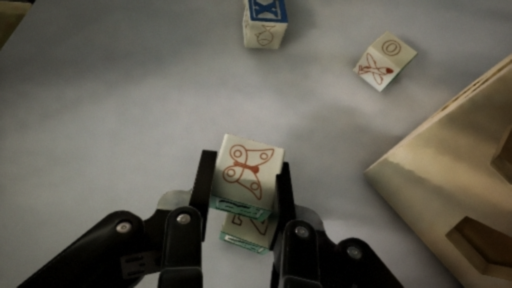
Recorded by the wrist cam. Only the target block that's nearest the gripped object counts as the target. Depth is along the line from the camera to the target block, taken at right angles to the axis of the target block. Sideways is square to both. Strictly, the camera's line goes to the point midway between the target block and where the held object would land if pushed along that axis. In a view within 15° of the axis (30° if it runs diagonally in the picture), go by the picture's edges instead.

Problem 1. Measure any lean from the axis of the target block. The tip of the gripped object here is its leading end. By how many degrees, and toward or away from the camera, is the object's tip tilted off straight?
2 degrees, away from the camera.

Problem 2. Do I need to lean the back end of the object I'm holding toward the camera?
No.

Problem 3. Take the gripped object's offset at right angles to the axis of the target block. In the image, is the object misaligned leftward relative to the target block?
Yes

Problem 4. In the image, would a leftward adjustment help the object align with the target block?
No

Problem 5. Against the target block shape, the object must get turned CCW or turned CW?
CW

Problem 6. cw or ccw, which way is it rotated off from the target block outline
ccw

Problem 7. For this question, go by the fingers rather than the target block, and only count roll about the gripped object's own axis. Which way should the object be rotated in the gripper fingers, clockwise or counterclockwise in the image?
Counterclockwise

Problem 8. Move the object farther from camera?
No

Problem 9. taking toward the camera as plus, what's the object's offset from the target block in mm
-7.8 mm

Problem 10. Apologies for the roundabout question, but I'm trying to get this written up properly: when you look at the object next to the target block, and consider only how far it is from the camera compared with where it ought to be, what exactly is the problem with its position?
It's too far from the camera
